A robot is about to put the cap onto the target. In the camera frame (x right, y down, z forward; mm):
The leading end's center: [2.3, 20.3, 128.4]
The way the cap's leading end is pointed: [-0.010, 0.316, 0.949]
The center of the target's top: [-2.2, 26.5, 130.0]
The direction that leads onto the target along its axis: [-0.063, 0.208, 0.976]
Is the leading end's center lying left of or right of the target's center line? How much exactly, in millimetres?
4.3 mm right
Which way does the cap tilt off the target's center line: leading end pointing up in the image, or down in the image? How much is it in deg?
6° down
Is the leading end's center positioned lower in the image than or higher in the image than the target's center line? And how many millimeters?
5.8 mm higher
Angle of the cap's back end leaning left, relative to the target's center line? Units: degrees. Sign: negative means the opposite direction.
3
